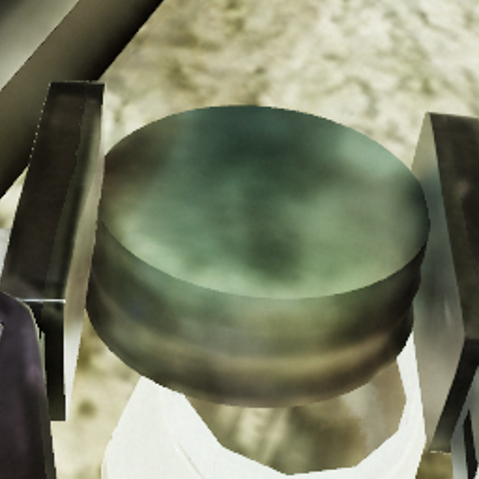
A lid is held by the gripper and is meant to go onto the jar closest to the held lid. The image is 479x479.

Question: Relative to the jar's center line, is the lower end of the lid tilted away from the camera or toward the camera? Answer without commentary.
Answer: Toward

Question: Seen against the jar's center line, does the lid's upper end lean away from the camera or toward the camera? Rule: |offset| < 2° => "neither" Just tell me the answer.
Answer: Away

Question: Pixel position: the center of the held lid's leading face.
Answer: (249, 285)

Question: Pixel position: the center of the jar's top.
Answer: (297, 346)

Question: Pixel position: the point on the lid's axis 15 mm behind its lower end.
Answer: (260, 189)

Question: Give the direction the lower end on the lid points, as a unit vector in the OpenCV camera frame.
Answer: [-0.09, 0.92, 0.38]

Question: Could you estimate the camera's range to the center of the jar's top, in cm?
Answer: 16.1 cm

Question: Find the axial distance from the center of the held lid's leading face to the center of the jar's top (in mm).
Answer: 16.8 mm

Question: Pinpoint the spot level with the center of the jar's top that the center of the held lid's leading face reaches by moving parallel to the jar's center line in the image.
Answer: (241, 341)

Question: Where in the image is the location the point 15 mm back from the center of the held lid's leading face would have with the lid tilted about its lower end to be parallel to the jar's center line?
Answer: (258, 226)

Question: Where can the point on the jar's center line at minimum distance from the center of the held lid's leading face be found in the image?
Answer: (311, 291)
